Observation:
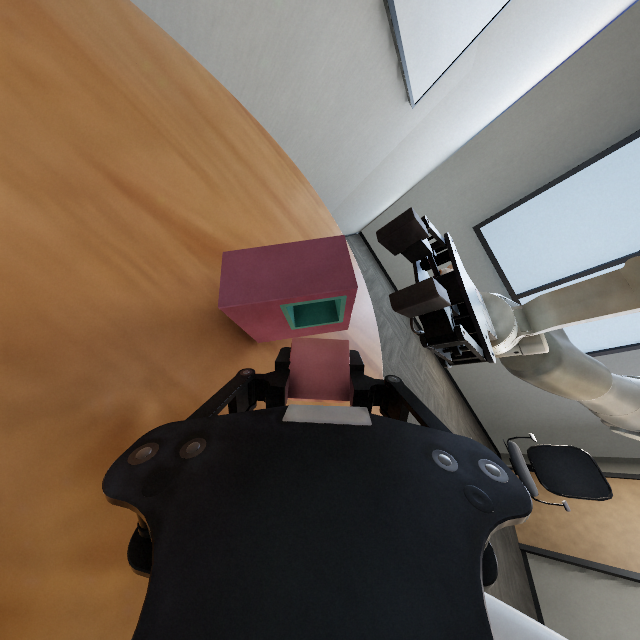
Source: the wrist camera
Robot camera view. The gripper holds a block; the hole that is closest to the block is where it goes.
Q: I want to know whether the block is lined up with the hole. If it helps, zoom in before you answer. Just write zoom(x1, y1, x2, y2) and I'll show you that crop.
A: zoom(210, 300, 370, 460)
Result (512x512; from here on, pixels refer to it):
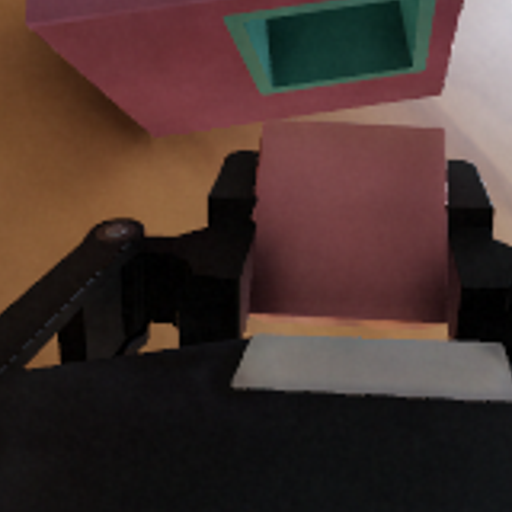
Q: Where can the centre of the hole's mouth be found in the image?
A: [337, 47]
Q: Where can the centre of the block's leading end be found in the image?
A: [352, 148]
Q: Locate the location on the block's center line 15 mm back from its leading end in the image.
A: [348, 231]
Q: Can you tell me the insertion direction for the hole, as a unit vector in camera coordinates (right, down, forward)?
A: [-0.14, -0.90, 0.41]
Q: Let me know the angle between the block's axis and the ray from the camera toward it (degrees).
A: 73
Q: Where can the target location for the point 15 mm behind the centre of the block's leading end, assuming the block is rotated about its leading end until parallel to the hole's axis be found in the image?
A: [364, 230]
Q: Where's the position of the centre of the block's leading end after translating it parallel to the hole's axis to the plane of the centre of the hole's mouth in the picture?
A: [337, 43]
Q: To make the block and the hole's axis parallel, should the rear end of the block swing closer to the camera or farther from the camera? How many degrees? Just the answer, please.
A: 1 degree farther
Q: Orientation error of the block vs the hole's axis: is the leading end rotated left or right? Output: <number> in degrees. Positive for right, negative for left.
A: 10
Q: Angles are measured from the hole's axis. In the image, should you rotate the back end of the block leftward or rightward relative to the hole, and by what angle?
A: Rightward, 10°
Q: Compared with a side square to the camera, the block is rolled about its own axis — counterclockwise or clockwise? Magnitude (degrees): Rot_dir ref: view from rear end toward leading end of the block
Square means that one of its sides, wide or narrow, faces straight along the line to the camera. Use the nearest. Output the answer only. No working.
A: 1 degree clockwise
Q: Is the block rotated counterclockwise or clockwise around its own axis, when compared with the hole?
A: Clockwise
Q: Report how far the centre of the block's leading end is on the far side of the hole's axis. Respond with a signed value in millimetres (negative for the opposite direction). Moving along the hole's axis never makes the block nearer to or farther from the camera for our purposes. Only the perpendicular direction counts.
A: -2
